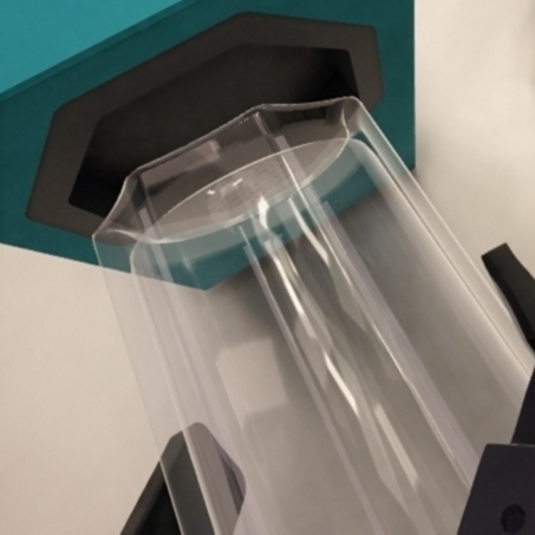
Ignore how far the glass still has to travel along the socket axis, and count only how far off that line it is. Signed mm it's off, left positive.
1.3 mm

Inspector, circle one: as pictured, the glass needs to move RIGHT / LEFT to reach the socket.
Right

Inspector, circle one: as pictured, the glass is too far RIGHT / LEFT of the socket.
Left

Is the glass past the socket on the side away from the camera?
Yes

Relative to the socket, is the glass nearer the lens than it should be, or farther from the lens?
Farther

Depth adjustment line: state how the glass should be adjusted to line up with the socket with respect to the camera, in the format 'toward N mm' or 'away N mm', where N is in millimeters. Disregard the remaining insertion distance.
toward 1.1 mm

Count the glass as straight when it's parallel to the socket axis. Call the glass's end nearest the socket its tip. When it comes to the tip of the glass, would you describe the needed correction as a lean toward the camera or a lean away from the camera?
Away

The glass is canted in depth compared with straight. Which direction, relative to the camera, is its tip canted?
Toward the camera

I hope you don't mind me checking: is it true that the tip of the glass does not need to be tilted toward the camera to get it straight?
Yes
